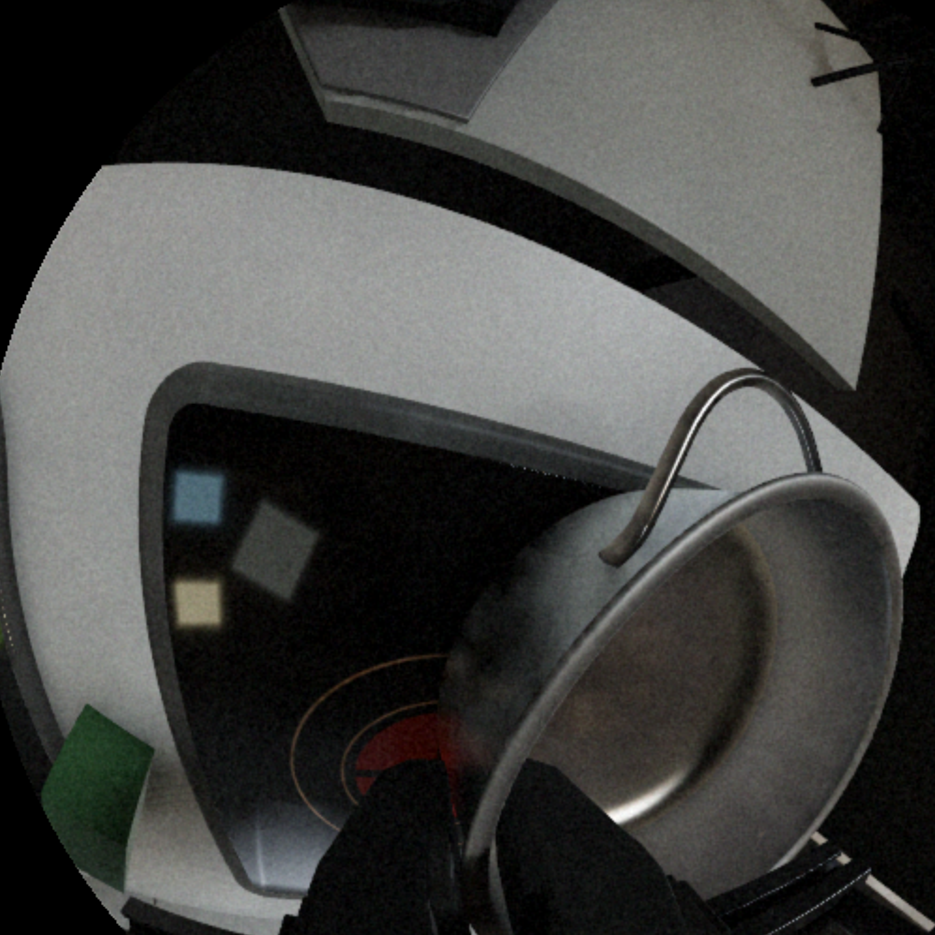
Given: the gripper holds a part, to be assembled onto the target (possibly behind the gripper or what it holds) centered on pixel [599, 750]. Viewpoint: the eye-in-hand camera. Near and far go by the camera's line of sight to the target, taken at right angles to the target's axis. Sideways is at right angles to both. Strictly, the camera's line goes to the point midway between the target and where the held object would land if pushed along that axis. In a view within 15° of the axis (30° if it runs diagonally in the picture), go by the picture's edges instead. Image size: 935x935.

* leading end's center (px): [628, 684]
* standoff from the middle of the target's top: 11.1 mm
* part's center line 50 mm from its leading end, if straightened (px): [749, 804]
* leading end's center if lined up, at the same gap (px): [614, 771]
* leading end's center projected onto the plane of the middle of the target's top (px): [609, 663]

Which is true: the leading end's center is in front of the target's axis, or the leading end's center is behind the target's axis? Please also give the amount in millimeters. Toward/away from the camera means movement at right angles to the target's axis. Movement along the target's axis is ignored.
in front, 34.2 mm

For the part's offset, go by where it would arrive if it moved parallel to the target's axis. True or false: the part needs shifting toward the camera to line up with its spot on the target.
False

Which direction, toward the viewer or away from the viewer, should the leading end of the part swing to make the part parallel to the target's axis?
toward

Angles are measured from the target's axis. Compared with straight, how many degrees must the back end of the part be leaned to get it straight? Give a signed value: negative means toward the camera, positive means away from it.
+8°

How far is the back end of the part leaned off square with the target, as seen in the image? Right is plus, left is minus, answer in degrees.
5°

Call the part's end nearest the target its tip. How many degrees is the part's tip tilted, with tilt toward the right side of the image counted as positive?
-5°
